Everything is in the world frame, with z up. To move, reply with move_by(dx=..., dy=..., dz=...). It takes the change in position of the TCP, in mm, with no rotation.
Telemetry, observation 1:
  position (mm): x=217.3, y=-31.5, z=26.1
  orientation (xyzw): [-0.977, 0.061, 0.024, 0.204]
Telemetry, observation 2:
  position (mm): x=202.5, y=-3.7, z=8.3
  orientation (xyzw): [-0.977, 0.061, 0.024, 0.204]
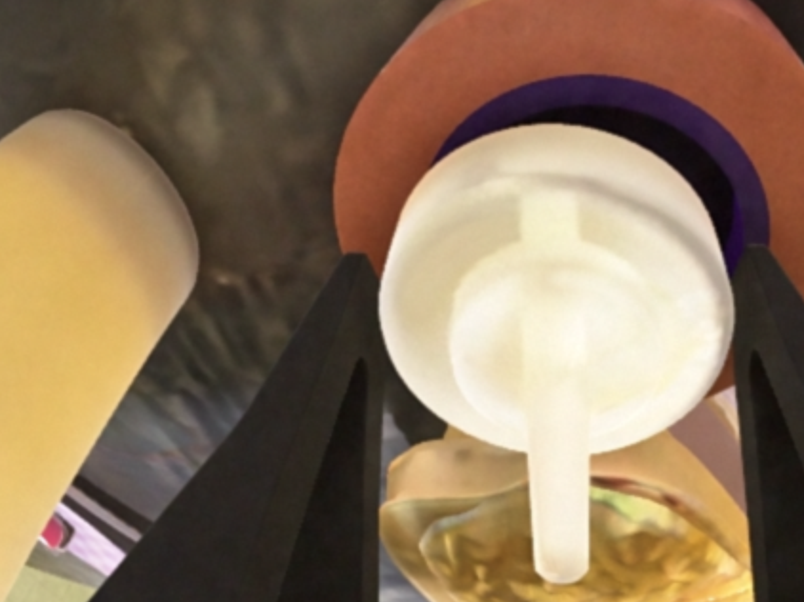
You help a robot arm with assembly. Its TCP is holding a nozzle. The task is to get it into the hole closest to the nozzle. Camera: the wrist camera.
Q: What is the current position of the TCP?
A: x=202.5, y=-3.7, z=8.3
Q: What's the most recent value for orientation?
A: [-0.977, 0.061, 0.024, 0.204]
